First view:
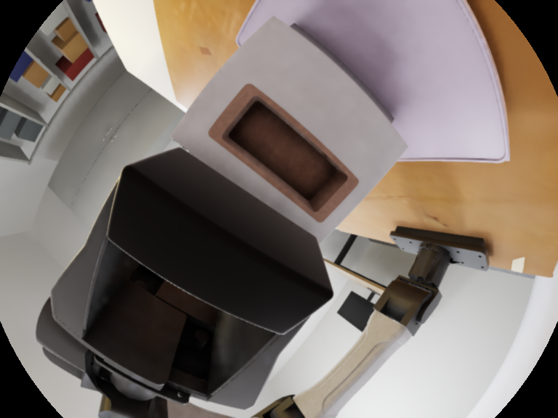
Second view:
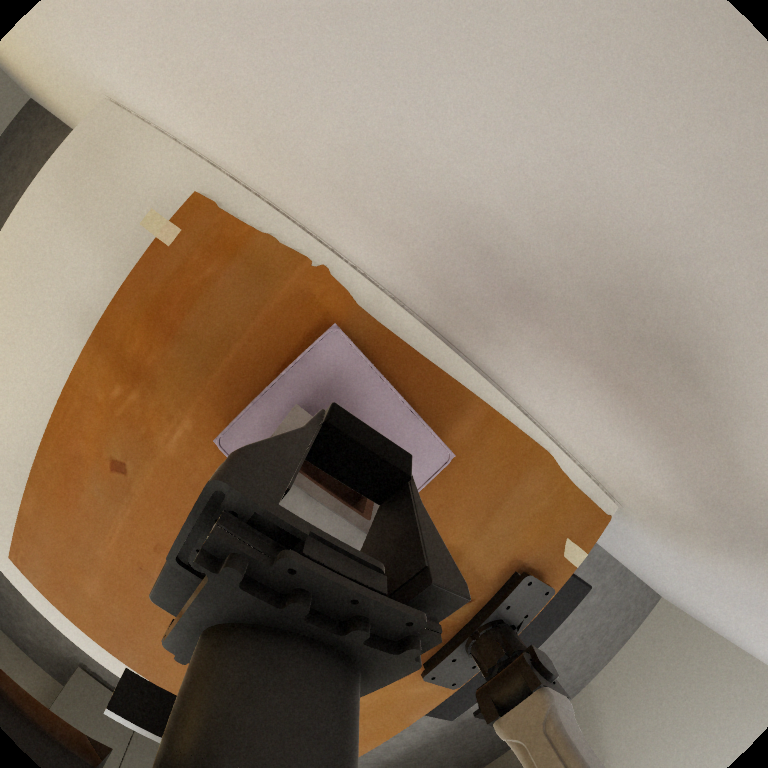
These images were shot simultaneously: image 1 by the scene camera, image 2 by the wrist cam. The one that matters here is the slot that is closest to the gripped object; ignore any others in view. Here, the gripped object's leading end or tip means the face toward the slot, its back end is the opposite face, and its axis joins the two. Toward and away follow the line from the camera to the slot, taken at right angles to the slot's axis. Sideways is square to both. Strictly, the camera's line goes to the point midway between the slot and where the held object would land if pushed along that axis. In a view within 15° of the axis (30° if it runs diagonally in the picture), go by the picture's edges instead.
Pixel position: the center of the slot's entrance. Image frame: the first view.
(288, 156)
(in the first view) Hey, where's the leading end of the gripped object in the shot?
(233, 217)
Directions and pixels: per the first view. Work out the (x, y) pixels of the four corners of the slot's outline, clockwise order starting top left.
(255, 94), (349, 177), (315, 213), (220, 137)
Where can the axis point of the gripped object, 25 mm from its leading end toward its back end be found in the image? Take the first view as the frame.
(211, 272)
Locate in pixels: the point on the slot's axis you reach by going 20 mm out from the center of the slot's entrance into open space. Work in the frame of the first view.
(294, 165)
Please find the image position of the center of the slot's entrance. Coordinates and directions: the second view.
(332, 478)
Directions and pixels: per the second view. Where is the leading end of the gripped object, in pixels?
(343, 470)
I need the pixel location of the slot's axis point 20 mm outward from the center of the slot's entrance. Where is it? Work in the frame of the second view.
(351, 459)
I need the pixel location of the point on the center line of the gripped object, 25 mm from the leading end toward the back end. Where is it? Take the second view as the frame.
(371, 441)
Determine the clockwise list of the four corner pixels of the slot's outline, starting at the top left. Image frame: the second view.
(303, 443), (368, 491), (363, 514), (291, 463)
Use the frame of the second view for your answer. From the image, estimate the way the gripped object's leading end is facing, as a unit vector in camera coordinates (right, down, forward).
[-0.61, 0.68, 0.40]
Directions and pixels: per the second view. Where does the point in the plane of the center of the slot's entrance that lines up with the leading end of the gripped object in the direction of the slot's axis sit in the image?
(315, 497)
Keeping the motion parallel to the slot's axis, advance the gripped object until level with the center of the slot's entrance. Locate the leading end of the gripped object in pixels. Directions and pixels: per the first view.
(242, 190)
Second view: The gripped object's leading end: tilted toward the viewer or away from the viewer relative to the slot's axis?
Away
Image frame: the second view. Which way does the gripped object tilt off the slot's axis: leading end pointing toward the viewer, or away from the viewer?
Away
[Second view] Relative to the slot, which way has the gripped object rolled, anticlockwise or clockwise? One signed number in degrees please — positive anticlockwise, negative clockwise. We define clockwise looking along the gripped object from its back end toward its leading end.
4
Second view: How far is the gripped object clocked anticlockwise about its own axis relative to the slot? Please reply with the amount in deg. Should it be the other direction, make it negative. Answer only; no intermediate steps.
4
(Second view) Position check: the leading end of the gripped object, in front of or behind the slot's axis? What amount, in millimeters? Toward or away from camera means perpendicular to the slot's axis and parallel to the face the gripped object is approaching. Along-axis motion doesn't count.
In front, 23.8 mm
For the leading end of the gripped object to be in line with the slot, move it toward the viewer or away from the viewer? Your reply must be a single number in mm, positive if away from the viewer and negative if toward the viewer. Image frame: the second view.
23.8
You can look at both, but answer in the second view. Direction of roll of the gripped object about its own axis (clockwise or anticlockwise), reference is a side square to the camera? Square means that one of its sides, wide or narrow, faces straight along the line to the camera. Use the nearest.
Anticlockwise
